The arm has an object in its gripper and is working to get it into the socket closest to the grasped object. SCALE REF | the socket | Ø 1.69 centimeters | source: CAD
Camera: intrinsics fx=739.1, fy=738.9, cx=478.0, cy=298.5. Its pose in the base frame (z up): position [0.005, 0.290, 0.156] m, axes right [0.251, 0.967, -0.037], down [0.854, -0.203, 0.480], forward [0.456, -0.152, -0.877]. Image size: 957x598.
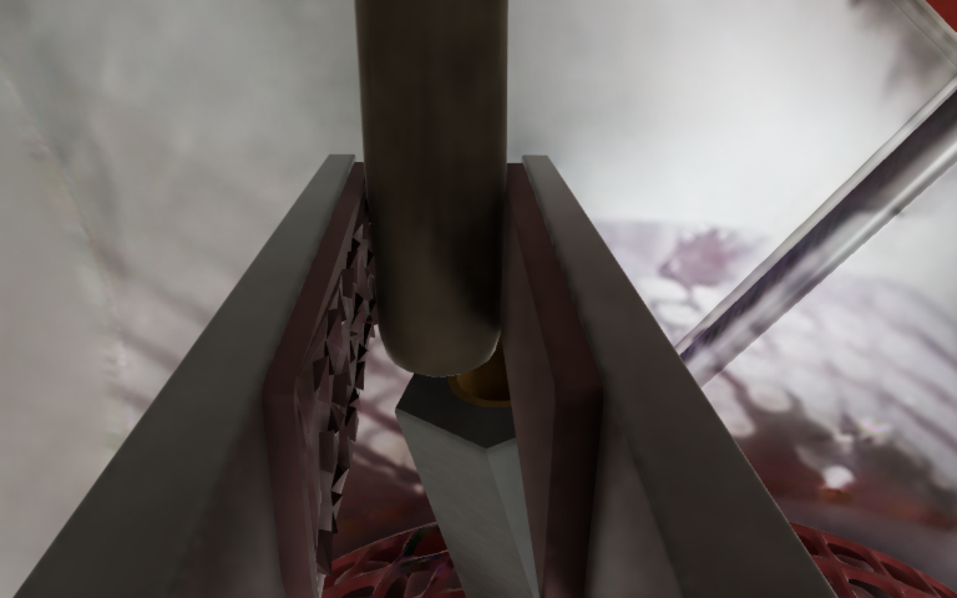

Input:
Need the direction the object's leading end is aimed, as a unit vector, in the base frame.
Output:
[0.97, -0.26, -0.03]
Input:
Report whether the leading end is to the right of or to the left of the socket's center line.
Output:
left
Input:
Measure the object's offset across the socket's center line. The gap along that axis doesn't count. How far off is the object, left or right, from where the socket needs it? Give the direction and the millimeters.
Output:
9.3 mm left
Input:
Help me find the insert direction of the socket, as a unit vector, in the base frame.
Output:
[1.00, 0.00, 0.00]
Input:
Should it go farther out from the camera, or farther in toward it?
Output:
Farther out from the camera, 0.8 mm.
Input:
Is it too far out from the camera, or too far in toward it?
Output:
Too far in toward the camera, 0.8 mm.
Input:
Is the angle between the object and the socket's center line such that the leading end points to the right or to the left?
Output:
left
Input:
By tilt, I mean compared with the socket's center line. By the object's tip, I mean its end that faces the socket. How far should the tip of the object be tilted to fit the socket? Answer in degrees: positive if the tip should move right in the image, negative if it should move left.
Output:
+14°
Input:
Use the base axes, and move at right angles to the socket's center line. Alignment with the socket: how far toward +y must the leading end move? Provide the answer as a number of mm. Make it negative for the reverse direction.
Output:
8.9
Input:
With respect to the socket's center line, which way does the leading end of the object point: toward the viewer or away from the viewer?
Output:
away
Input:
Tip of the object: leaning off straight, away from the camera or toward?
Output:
Away
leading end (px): x=440, y=350
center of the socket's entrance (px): x=516, y=362
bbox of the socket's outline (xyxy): [456, 328, 577, 400]
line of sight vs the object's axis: 56°
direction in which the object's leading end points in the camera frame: [0.00, 0.86, 0.50]
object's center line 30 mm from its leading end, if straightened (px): x=368, y=133
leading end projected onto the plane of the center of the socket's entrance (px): x=452, y=385
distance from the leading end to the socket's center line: 9.3 mm
